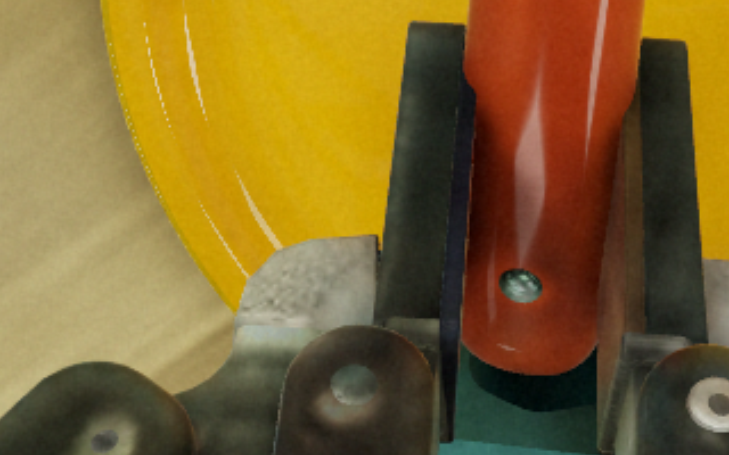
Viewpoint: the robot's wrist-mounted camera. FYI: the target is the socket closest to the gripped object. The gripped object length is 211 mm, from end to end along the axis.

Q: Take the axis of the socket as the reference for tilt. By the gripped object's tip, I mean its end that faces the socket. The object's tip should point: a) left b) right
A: b

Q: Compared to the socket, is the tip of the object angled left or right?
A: Left.

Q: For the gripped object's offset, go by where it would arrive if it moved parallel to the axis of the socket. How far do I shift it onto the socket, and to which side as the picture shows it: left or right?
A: 3.0 mm to the right

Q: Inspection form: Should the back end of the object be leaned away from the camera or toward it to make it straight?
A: The back end should be leaned 5° toward the camera.
